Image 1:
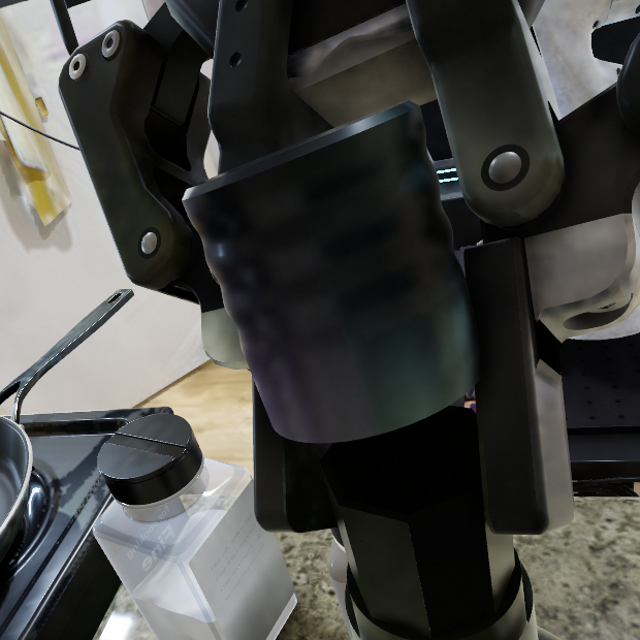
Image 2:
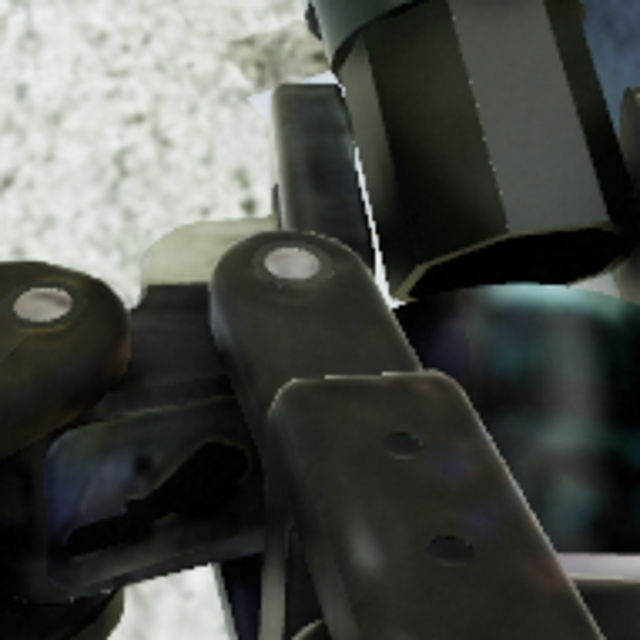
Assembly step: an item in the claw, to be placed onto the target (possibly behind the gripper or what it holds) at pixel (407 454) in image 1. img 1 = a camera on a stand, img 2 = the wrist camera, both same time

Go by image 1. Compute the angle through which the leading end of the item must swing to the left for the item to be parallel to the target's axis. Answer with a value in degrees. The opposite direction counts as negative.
6
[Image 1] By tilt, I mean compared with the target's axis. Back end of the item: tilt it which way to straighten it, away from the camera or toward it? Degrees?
Toward the camera, 13°
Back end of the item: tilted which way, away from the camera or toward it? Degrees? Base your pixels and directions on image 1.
Away from the camera, 13°
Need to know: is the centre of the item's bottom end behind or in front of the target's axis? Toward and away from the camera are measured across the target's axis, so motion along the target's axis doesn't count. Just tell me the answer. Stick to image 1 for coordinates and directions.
Behind
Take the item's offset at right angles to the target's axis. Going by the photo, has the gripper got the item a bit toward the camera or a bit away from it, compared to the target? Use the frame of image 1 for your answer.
A bit away from the camera, 5 mm.
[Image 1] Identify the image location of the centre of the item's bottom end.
(373, 386)
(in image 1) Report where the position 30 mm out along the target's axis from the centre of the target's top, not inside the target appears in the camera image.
(370, 264)
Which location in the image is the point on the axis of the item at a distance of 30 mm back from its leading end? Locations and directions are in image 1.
(304, 177)
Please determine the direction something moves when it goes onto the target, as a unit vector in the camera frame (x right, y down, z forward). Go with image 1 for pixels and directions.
[0.28, 0.79, 0.55]
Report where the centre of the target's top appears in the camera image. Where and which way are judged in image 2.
(517, 269)
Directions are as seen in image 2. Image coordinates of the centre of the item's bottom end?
(503, 359)
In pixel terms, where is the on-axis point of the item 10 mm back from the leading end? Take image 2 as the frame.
(515, 465)
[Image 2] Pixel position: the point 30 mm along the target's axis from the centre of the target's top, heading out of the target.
(604, 593)
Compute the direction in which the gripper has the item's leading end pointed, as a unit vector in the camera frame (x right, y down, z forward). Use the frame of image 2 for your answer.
[0.01, -0.76, 0.65]
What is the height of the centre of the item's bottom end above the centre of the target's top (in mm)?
9 mm
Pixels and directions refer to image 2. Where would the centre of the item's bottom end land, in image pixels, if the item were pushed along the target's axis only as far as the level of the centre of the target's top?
(479, 264)
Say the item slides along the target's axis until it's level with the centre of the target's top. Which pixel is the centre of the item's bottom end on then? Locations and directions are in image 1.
(384, 435)
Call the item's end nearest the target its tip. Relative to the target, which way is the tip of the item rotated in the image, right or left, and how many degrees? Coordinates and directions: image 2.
Right, 8 degrees
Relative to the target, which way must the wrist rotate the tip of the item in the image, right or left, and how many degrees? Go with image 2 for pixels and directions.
Left, 8 degrees
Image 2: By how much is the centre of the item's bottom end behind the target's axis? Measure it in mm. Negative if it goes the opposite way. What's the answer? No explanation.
-5
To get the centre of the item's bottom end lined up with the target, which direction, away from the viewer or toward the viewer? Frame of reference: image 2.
Away
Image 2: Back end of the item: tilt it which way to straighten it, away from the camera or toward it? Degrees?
Away from the camera, 12°
